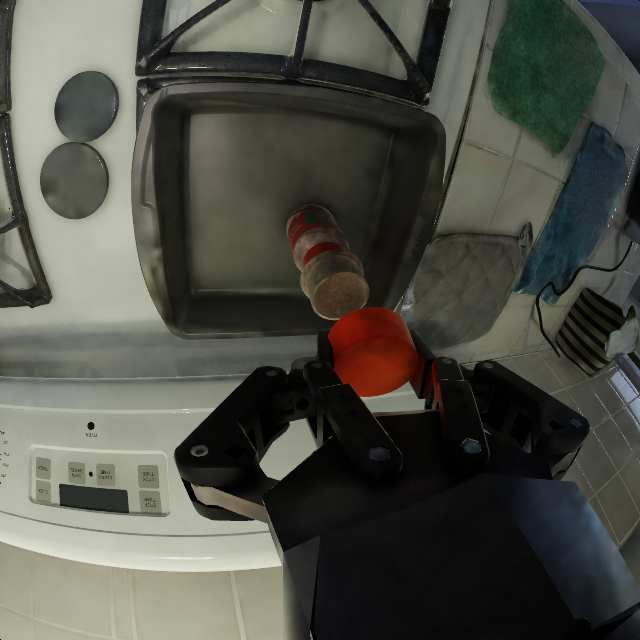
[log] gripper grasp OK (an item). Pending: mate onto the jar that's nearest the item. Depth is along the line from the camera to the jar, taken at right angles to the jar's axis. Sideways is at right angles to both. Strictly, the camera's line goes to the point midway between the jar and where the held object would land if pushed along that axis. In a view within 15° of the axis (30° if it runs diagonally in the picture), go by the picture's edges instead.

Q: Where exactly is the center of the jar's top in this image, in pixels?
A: (341, 297)

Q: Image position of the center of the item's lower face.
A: (368, 339)

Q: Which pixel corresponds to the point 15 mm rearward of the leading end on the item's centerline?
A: (372, 360)

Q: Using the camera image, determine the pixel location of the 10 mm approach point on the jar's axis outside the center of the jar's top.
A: (345, 307)

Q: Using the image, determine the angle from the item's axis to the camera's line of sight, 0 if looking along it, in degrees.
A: 45

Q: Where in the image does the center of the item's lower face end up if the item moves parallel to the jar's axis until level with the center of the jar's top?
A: (345, 290)

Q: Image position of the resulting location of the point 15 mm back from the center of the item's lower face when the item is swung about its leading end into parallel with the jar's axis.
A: (377, 359)

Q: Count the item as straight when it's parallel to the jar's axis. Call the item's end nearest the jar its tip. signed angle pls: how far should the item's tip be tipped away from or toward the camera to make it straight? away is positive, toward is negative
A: -5°

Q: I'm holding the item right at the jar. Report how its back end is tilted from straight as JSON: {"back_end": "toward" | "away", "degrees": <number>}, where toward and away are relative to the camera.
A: {"back_end": "toward", "degrees": 5}

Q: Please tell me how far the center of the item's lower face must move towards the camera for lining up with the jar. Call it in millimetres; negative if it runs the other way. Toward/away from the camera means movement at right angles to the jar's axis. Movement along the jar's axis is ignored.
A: -3.7

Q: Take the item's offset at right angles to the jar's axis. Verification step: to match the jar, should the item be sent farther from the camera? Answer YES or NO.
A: YES

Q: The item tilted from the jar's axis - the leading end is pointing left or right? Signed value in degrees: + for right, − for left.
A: 8

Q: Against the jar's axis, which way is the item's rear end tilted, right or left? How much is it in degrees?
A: 8 degrees left
